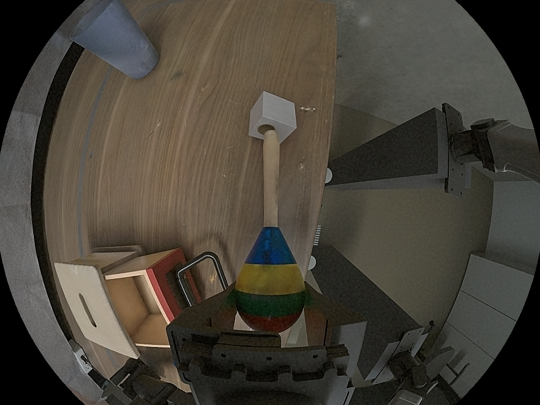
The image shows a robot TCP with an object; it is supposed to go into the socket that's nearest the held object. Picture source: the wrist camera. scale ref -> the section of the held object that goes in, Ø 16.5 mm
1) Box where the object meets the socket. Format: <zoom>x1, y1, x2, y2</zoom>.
<zoom>230, 110, 330, 210</zoom>
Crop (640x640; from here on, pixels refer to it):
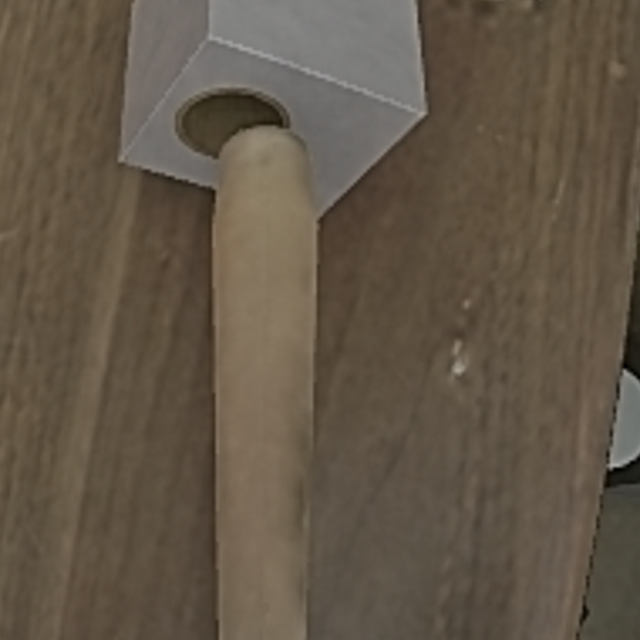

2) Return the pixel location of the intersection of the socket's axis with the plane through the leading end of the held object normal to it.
[231, 158]

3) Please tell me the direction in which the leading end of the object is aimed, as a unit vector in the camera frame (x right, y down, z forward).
[0.01, -0.96, 0.28]

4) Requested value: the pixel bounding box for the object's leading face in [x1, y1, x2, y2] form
[224, 119, 307, 169]

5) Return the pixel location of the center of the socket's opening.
[232, 125]

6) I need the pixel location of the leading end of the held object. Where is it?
[266, 145]

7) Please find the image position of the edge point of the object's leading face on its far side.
[265, 169]

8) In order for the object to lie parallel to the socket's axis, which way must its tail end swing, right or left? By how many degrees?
0°

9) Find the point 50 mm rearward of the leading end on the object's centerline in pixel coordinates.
[263, 418]

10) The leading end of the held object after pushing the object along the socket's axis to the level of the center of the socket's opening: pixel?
[266, 112]

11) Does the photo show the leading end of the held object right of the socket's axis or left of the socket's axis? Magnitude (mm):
right, 6 mm

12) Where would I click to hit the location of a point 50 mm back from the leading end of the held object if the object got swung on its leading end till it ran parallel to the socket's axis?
[266, 416]

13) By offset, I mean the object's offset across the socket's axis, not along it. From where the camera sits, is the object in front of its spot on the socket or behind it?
in front

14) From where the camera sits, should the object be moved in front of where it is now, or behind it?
behind
